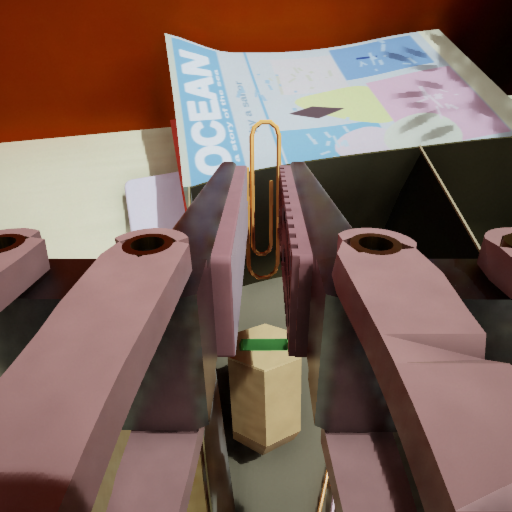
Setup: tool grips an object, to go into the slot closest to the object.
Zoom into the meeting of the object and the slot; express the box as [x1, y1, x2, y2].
[160, 170, 390, 400]
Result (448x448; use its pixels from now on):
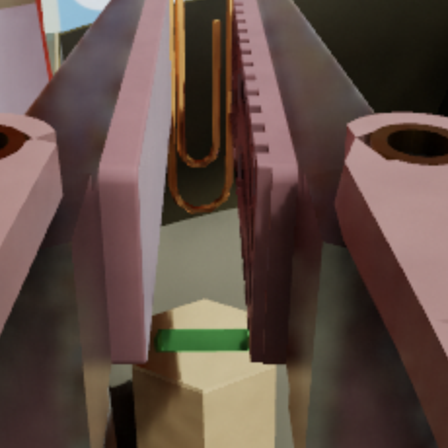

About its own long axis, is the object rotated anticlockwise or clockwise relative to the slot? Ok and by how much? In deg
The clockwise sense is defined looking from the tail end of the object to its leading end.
anticlockwise, 12 degrees

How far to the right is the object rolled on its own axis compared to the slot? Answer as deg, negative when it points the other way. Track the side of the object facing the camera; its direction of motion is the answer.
+12

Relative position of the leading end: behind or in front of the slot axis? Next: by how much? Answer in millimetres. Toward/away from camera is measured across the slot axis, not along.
behind, 3.2 mm

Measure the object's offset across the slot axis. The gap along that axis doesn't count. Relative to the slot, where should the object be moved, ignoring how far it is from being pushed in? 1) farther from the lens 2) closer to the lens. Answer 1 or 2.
2

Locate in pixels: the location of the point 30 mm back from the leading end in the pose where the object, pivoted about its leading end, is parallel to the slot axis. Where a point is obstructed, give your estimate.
(196,26)

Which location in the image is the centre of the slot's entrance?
(203,340)

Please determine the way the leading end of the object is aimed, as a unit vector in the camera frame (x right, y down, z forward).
[0.01, 0.94, 0.34]

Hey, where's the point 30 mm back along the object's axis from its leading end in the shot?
(200,25)

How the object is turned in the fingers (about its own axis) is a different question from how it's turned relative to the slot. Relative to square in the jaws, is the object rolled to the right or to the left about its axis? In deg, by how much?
right, 12 degrees

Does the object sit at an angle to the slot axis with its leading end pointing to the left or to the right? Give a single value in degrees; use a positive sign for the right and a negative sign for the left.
-1

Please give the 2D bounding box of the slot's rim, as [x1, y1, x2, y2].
[156, 329, 251, 351]

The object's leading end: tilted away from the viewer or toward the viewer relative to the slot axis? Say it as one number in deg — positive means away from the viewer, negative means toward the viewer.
-1

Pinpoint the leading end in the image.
(201,212)
